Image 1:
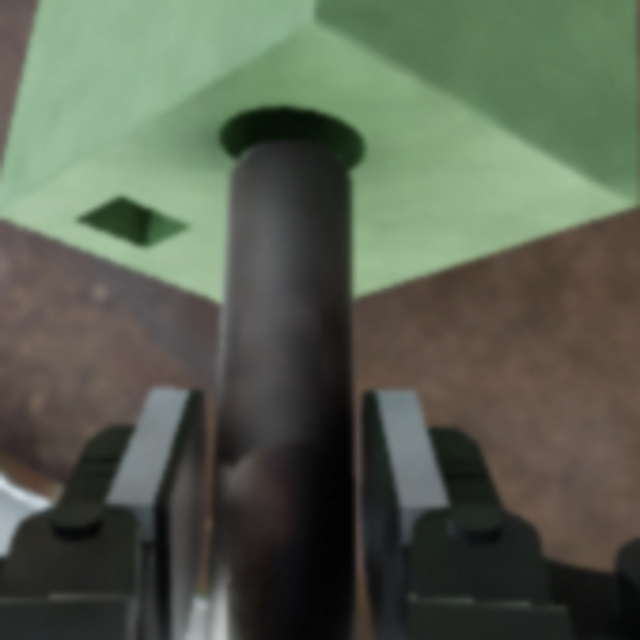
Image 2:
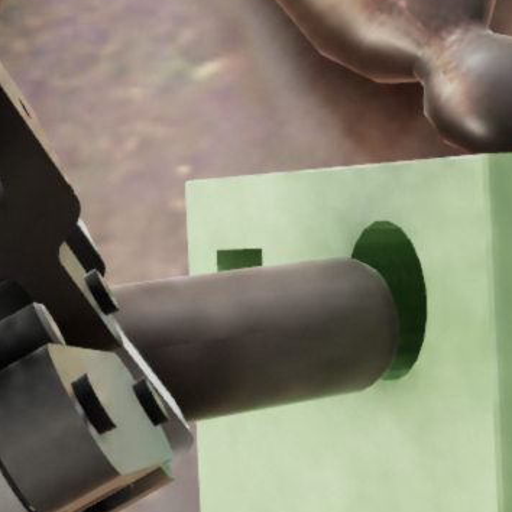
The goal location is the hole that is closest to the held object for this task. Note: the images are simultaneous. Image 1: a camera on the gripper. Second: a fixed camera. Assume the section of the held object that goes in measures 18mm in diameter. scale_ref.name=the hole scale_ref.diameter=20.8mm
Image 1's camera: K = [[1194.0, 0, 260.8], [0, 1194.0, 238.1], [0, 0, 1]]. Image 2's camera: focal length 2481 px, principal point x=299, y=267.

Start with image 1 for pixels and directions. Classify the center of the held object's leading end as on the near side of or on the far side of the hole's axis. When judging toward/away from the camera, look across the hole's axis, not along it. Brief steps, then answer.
Image 1: leading end at x=290, y=164, hole at x=292, y=144
Image 2: leading end at x=367, y=320, hole at x=385, y=300
Let g be the gap along the axis, d the offset away from image 1's camera, and s the offset to the right in image 1
s ≈ 0.1 mm
In image 1 it looks 2.8 mm out along the axis: 0.88 g + 0.48 d = 2.8
In image 2 it looks 2.5 mm across the axis (down is positive): 0.57 d + 0.82 s = 2.5
Solving: g = 0.9 mm, d = 4.2 mm
So: far side
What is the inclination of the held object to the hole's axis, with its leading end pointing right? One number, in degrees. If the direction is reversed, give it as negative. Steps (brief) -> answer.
Leading end at x=290, y=164
50 mm back along its center line: x=282, y=512
If it were straight, that would be at x=250, y=509
The difference has a component of 32.4 px right
At about 7.83 px/mm, that's 32.4 / 7.83 = 4.1 mm
Its rear end leans asin(4.1 / 50) = 5° that way, so its leading end points left
So: -5
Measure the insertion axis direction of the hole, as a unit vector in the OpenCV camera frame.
[0.11, -0.91, 0.41]
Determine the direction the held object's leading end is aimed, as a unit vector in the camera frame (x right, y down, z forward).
[0.03, -0.92, 0.40]
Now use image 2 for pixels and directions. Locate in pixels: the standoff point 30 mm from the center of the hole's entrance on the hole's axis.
x=176, y=313
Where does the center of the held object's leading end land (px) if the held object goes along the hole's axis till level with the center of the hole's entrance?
x=373, y=320
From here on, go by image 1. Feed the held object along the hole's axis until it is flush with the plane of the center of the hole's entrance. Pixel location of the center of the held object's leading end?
x=291, y=158
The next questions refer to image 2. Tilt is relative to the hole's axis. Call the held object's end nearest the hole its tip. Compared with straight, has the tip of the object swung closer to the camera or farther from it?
farther
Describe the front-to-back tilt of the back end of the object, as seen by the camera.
Leaning toward the camera
